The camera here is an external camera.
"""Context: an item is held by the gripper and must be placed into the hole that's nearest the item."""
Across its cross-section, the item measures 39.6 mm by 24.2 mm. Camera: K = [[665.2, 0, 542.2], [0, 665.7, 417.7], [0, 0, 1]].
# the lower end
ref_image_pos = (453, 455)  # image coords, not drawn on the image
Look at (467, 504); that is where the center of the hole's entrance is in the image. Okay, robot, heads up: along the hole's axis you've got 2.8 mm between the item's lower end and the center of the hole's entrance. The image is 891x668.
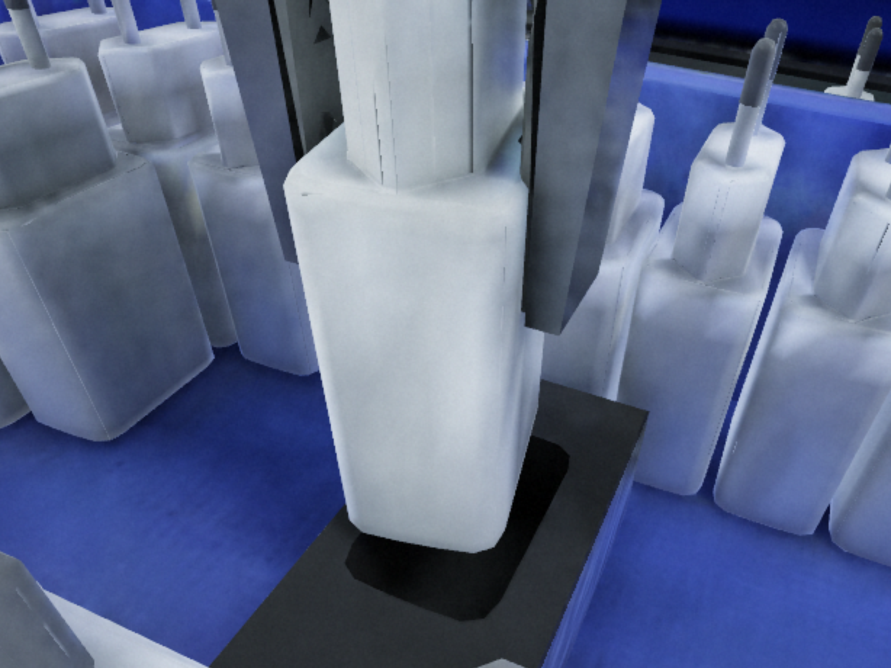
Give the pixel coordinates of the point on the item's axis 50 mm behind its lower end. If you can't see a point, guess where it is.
(444, 166)
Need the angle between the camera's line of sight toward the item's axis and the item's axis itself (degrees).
44 degrees
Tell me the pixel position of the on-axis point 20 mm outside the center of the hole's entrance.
(467, 412)
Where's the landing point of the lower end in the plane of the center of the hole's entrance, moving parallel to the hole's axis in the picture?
(453, 467)
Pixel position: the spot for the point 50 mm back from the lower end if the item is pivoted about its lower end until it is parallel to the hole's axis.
(445, 163)
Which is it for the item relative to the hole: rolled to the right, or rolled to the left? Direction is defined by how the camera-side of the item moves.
Right
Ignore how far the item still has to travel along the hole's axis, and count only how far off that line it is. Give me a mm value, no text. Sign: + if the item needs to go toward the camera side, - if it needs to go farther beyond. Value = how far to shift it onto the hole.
8.5
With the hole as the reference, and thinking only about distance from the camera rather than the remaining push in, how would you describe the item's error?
Further from the camera than the target
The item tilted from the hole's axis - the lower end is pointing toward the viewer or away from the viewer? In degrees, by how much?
Away, 1 degree
